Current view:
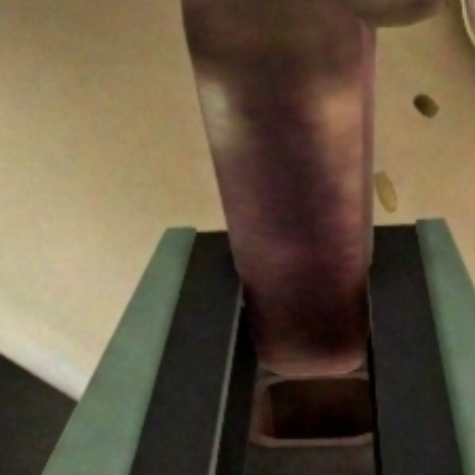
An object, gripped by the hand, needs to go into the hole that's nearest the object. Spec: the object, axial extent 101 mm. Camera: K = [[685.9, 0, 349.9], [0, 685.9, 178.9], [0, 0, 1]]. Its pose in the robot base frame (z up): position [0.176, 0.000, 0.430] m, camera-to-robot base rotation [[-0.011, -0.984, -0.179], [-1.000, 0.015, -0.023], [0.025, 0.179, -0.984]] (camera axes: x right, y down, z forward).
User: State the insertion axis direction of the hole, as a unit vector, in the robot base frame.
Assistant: [-0.88, 0.00, -0.47]
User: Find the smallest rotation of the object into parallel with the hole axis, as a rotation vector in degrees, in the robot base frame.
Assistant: [1, 8, -1]
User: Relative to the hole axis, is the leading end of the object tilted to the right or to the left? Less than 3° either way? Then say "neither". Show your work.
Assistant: Leading end at [317, 357]
50 mm back along its center line: [293, 134]
If it were straight, that would be at [306, 97]
The difference has a component of 14.2 px to the left
At about 8.65 px/mm, that's 14.2 / 8.65 = 1.6 mm
Its rear end leans asin(1.6 / 50) = 2° that way, so its leading end points to the right
Answer: neither
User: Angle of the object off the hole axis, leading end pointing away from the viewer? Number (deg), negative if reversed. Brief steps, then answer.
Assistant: Leading end at [317, 357]
50 mm back along its center line: [293, 134]
If it were straight, that would be at [306, 97]
The difference has a component of 32.4 px toward the viewer
At about 4.73 px/mm, that's 32.4 / 4.73 = 6.8 mm
Its rear end leans asin(6.8 / 50) = 8° that way, so its leading end points away from the viewer
Answer: 8
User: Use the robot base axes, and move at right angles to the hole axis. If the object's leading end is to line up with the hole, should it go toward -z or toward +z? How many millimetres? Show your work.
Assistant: Move to the right ≈ -0.1 mm, along [0.02, -1.00, -0.04]
Move away from the viewer ≈ -2.1 mm, along [0.47, 0.05, -0.88]
z: -0.1 × -0.04 + -2.1 × -0.88 = 1.9 mm
Answer: 1.9 mm +z
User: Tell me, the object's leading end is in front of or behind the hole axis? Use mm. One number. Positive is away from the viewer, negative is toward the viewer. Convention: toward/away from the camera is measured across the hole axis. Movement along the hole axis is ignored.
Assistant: 2.1
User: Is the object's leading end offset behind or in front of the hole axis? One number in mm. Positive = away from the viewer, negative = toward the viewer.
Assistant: 2.1
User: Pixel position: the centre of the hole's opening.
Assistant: [319, 407]
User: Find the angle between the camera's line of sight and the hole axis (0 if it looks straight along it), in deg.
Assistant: 33
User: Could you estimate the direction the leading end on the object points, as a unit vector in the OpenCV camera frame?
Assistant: [0.02, 0.69, 0.73]
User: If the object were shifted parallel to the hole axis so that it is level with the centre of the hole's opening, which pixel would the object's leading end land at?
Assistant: [319, 397]
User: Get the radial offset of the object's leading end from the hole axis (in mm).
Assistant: 2.1
